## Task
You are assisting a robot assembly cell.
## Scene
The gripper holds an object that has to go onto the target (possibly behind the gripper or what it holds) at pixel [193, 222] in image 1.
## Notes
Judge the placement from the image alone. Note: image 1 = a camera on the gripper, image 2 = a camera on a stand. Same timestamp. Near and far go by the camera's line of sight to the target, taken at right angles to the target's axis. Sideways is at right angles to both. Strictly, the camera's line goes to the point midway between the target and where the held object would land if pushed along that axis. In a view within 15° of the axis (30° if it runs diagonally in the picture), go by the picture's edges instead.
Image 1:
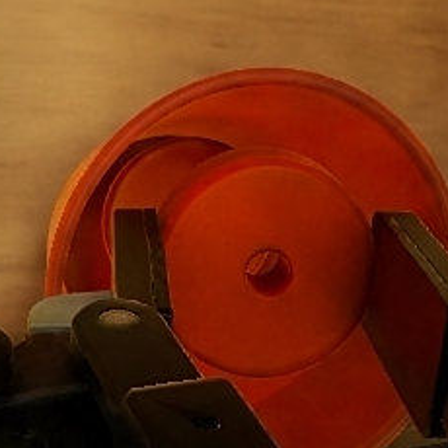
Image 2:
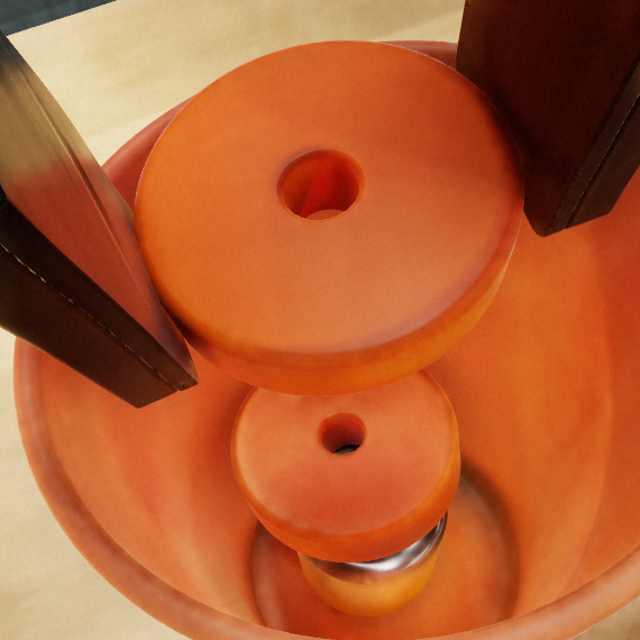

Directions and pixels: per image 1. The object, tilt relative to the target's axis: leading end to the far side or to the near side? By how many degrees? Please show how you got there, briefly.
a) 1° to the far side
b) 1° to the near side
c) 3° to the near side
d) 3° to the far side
Leading end at (256, 254)
10 mm back along its center line: (267, 270)
If it were straight, that would be at (274, 263)
The difference has a component of 3.2 px to the near side
At about 5.81 px/mm, that's 3.2 / 5.81 = 0.6 mm
Its tail end leans asin(0.6 / 10) = 3° that way, so its leading end points to the far side
Answer: d

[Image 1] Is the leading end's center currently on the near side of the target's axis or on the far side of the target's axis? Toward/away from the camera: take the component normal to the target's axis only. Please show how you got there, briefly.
Image 1: leading end at (256, 254), target at (193, 222)
Image 2: leading end at (328, 240), target at (342, 432)
Let g be the gap along the axis, d the offset away from image 1's camera, and s the offset downward in image 1
s ≈ 0.2 mm
In image 1 it looks 12.2 mm out along the axis: 0.26 g + 0.97 d = 12.2
In image 2 it looks 20.7 mm out along the axis: 0.47 g - 0.16 d - 0.87 s = 20.7
Solving: g = 44.6 mm, d = 0.6 mm
Answer: Far side

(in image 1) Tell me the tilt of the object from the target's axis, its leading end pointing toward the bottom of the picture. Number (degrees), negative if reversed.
-8
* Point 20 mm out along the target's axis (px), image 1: (217, 234)
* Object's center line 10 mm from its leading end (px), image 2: (313, 178)
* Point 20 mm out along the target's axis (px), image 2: (334, 364)
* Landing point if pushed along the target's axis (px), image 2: (347, 434)
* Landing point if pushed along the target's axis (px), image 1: (196, 225)
